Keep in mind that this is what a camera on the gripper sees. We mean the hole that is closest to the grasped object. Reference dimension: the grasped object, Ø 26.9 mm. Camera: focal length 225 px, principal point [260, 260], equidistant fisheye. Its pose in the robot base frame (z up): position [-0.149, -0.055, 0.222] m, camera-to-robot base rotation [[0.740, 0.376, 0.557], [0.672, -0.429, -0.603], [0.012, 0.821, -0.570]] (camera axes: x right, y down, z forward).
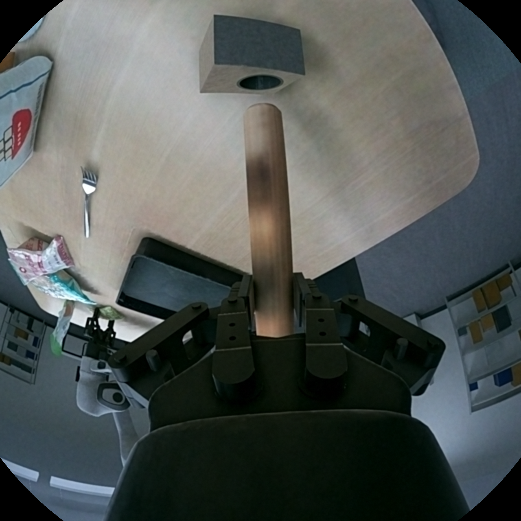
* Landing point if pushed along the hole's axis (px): [260, 85]
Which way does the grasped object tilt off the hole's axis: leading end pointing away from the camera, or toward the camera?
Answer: Away
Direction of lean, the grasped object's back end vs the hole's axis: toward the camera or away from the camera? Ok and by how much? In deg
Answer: Toward, 16°
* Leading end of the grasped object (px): [262, 110]
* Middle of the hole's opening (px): [260, 83]
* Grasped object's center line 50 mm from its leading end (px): [266, 175]
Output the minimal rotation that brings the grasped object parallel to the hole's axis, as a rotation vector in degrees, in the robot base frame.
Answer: [11, 11, -1]
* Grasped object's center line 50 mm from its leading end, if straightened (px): [265, 177]
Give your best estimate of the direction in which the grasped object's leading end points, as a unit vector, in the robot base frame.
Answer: [-0.49, 0.46, -0.74]
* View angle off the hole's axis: 68°
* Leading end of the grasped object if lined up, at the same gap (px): [261, 109]
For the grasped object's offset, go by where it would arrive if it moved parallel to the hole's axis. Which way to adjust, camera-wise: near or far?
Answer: Near.
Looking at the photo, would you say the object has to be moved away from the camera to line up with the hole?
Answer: No
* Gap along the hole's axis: 20.6 mm
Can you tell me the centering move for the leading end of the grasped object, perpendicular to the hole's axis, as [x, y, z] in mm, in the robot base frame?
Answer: [-2.0, 1.7, 4.2]
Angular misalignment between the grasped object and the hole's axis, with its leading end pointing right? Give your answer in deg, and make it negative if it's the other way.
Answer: -1
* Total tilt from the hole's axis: 16°
